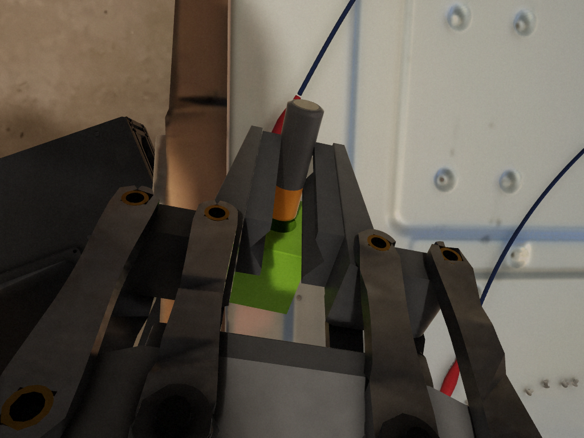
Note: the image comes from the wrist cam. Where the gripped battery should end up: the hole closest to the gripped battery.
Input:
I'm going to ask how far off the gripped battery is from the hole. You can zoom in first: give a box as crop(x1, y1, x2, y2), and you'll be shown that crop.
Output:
crop(200, 100, 390, 290)
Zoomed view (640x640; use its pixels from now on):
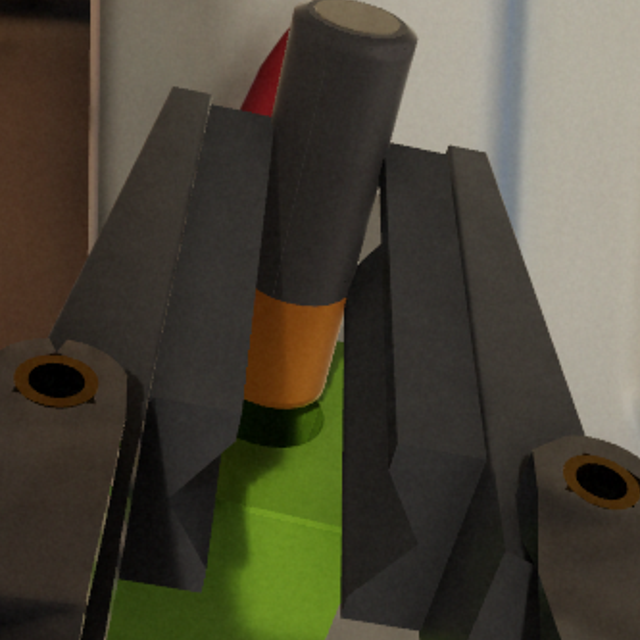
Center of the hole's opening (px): (262, 405)
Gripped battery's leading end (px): (269, 387)
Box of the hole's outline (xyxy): [198, 366, 324, 447]
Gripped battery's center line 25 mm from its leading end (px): (308, 220)
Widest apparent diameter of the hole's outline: 129 px
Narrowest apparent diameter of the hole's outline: 75 px
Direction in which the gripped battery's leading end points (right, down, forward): [-0.21, 0.79, 0.57]
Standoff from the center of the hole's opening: 1.7 mm
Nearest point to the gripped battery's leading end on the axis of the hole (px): (265, 395)
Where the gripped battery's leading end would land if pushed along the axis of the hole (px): (266, 397)
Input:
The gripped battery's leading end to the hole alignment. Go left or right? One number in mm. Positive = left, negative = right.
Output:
0.1
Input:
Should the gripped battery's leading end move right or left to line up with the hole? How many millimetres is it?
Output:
Left, 0.1 mm
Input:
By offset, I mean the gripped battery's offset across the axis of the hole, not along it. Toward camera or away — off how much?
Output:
2.2 mm away from the camera.
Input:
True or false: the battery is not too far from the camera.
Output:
False
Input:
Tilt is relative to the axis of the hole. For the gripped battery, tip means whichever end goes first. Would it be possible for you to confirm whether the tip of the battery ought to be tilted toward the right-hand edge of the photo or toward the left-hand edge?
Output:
It ought to be tilted toward the left-hand edge.
